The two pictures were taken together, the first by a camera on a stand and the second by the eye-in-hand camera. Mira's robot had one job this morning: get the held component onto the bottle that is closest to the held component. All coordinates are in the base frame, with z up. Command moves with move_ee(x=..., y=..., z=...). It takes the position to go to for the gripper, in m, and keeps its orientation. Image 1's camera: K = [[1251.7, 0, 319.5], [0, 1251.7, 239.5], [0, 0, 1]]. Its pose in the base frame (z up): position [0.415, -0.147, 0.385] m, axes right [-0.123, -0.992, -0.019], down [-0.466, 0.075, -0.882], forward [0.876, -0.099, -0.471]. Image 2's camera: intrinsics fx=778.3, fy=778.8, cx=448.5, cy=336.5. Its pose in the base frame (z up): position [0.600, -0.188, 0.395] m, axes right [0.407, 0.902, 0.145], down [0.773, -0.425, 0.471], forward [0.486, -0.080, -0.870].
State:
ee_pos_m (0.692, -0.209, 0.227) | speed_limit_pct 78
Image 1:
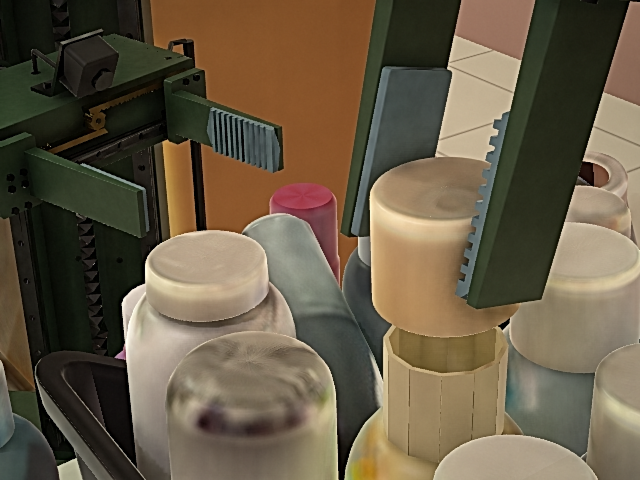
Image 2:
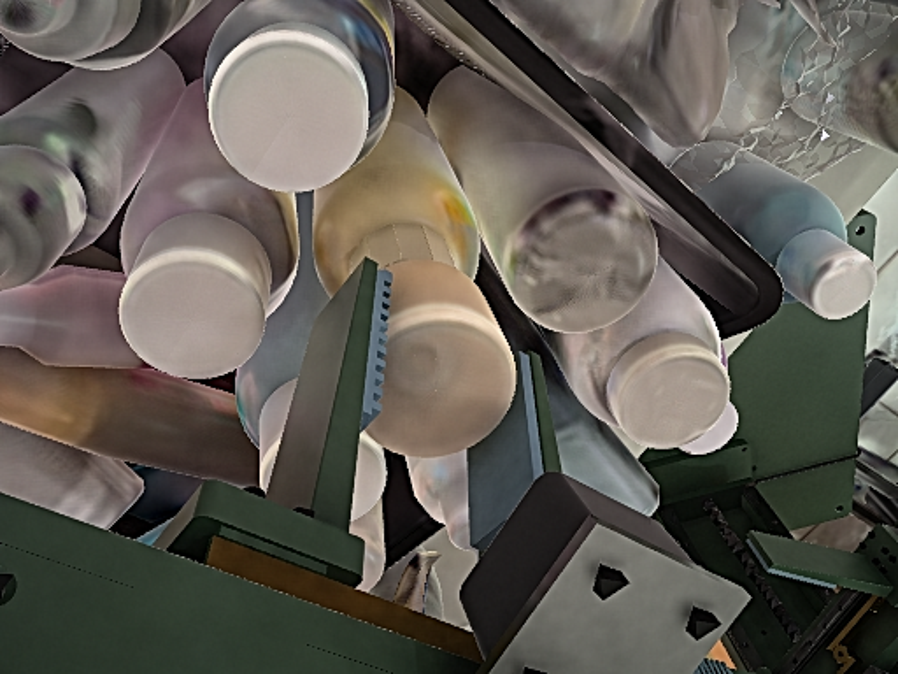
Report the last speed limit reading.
78%
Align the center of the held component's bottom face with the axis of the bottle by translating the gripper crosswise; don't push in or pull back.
move_ee(x=0.695, y=-0.210, z=0.227)
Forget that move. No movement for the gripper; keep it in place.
move_ee(x=0.692, y=-0.209, z=0.227)
